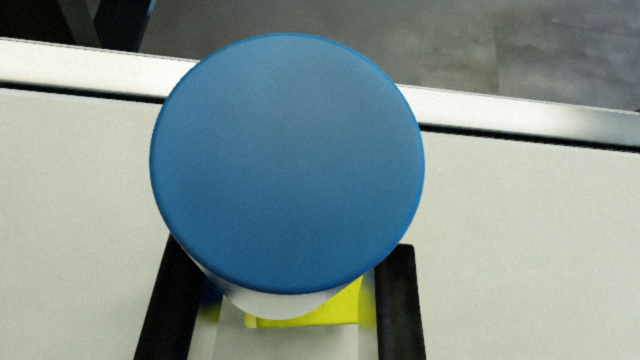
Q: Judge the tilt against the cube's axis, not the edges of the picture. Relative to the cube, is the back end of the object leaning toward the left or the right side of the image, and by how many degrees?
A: Toward the left side, 7.1 degrees
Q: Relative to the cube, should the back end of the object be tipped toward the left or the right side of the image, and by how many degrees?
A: Toward the right side, 7.1 degrees
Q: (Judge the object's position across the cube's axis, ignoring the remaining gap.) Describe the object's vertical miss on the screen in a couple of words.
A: Too far up
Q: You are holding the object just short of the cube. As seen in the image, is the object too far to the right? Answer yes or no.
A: No
